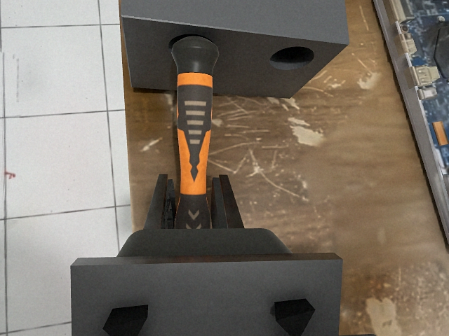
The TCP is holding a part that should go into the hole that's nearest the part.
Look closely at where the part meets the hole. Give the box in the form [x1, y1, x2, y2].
[40, 0, 320, 280]
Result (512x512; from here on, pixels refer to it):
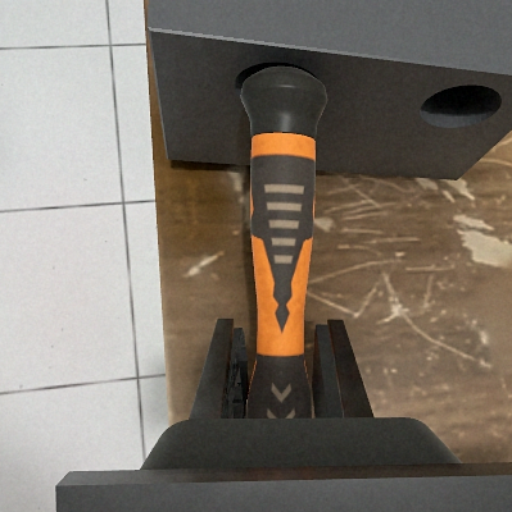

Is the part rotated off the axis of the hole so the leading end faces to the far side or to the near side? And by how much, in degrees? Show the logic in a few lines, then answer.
If it were straight, the part would be seen about 56° from end-on
It's seen about 71° from end-on
Its back end leans 71 - 56 = 15° to the far side, so its leading end points to the near side
Final answer: Near side, 15°

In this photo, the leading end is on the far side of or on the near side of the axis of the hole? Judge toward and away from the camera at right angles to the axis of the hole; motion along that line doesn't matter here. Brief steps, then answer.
Leading end at [284, 70], hole at [277, 88]
Gap along the axis ≈ 0.8 mm
Pushed straight in, it lands at [284, 67]
Its miss has a component of 21.8 px to the near side
Scale that way ≈ 2.39 px/mm
Offset = 21.8 / 2.39 = 9.1 mm
Final answer: Near side

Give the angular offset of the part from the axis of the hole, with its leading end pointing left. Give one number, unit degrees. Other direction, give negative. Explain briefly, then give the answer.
Leading end at [284, 70]
50 mm back along its center line: [281, 281]
If it were straight, that would be at [287, 275]
The difference has a component of 5.8 px left
At about 4.34 px/mm, that's 5.8 / 4.34 = 1.3 mm
Its back end leans asin(1.3 / 50) = 1° that way, so its leading end points right
Final answer: -1

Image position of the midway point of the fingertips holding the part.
[280, 355]

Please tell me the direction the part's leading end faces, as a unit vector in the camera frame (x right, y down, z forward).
[0.02, -1.00, -0.07]
